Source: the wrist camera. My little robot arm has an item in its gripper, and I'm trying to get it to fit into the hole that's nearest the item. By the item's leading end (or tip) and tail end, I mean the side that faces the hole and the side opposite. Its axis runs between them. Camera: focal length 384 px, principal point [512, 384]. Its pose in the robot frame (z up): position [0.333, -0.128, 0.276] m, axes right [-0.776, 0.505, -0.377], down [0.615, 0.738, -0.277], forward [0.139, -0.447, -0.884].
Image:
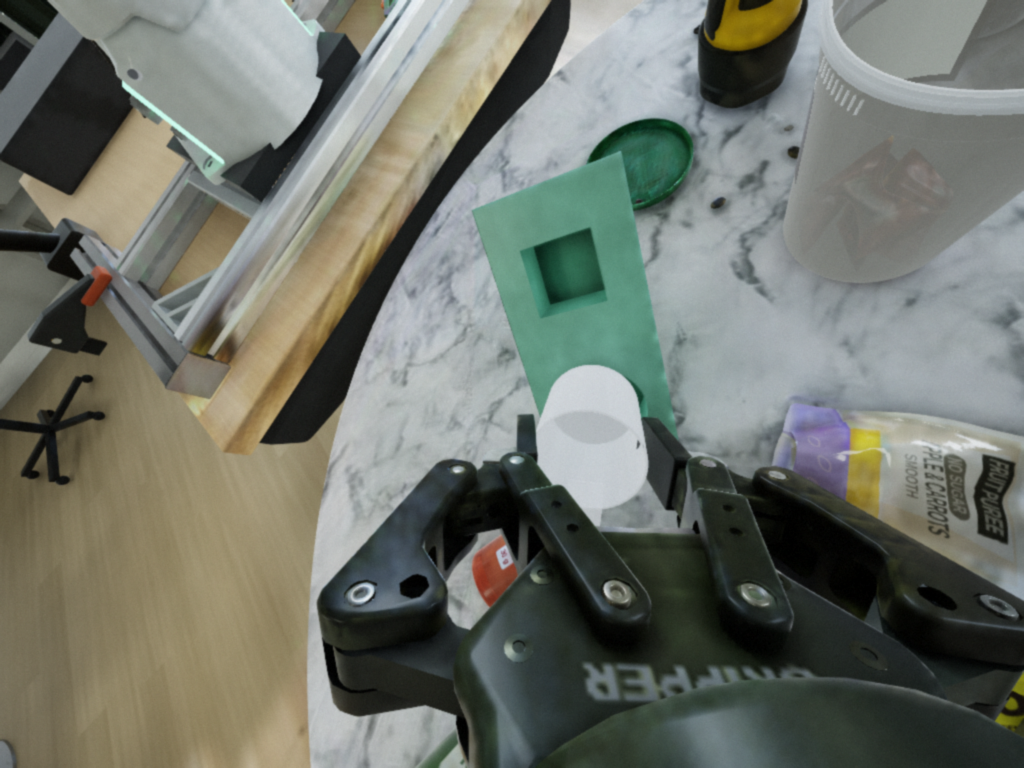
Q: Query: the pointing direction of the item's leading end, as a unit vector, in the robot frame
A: [-0.30, -0.58, -0.76]

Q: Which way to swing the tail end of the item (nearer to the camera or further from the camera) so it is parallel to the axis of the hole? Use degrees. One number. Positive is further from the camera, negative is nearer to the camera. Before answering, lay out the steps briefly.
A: Leading end at [592, 405]
30 mm back along its center line: [589, 436]
If it were straight, that would be at [587, 437]
The difference has a component of 0.8 px nearer to the camera
At about 1.94 px/mm, that's 0.8 / 1.94 = 0.4 mm
Its tail end leans asin(0.4 / 30) = 1° that way, so its leading end points further from the camera
Final answer: 1

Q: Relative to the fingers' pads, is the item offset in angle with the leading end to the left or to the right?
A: right

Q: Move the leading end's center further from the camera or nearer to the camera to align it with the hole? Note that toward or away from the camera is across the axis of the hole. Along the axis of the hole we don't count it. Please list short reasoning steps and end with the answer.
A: Leading end at [592, 405], hole at [600, 412]
Gap along the axis ≈ 2.1 mm
Pushed straight in, it lands at [592, 404]
Its miss has a component of 7.0 px nearer to the camera
Scale that way ≈ 1.72 px/mm
Offset = 7.0 / 1.72 = 4.1 mm
Final answer: further

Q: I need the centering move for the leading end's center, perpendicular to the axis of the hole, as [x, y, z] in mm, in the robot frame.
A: [-0.6, 4.9, -3.4]

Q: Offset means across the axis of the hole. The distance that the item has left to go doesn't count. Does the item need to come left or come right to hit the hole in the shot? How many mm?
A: Right, 4.5 mm

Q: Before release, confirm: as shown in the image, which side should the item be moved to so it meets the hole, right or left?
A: Right

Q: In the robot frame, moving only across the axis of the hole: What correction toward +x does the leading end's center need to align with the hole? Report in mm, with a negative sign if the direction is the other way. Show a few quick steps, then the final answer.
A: Move to the right ≈ 4.5 mm, along [-0.71, 0.68, -0.20]
Move further from the camera ≈ 4.1 mm, along [0.63, 0.47, -0.62]
x: 4.5 × -0.71 + 4.1 × 0.63 = -0.6 mm
Final answer: -0.6

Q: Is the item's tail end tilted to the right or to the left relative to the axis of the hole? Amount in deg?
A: right, 1°

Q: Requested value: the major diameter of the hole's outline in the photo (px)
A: 92 px

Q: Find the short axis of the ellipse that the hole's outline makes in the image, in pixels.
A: 80 px

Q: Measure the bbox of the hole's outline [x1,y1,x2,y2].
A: [555, 369, 647, 450]

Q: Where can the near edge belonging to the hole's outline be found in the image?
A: [606, 370]

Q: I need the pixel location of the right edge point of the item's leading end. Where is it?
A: [638, 411]

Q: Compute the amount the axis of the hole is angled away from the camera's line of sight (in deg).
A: 28°
